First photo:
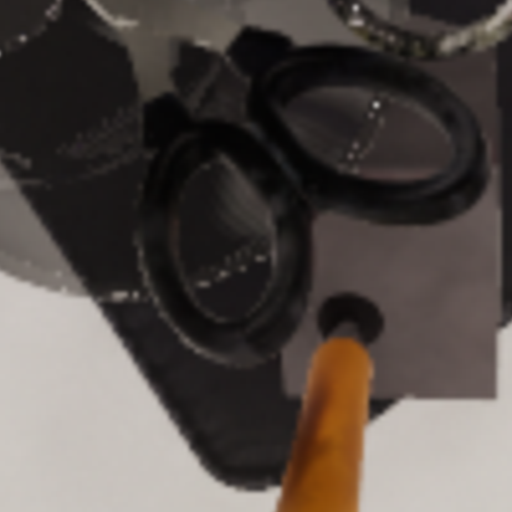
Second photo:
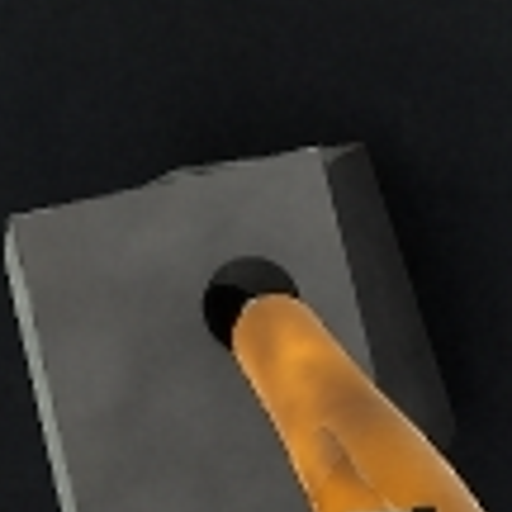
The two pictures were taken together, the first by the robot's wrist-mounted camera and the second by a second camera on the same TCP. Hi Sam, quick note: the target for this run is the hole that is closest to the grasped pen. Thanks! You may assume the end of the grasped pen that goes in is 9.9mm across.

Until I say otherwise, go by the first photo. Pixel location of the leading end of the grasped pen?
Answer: [347, 327]
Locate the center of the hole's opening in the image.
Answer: [349, 321]
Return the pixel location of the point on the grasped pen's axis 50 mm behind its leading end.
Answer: [329, 451]
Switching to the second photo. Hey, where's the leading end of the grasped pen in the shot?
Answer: [256, 307]
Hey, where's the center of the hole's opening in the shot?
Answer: [251, 305]
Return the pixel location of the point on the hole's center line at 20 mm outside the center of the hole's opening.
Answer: [270, 291]
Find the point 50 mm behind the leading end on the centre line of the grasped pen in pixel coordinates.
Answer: [318, 400]
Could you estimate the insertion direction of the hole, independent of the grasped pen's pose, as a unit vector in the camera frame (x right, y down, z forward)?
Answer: [-0.12, 0.20, 0.97]
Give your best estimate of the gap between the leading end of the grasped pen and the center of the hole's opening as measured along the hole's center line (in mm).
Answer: 2.3 mm
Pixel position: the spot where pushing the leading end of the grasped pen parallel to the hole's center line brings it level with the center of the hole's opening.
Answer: [254, 309]
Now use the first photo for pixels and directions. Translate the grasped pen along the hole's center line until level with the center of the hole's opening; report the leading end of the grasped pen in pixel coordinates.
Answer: [348, 319]
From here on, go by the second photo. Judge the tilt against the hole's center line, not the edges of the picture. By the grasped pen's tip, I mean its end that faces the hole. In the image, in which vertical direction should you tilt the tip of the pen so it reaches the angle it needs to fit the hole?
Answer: Down
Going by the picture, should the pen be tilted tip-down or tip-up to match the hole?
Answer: tip-down
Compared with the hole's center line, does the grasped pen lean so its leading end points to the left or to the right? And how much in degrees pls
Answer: left, 1.4°
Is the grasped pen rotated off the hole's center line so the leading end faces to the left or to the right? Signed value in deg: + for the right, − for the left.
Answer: -1.4
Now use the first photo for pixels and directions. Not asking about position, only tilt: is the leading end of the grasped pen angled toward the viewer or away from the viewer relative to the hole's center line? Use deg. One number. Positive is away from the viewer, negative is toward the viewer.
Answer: 15.3
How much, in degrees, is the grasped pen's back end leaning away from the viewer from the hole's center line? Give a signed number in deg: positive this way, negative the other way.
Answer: -15.3
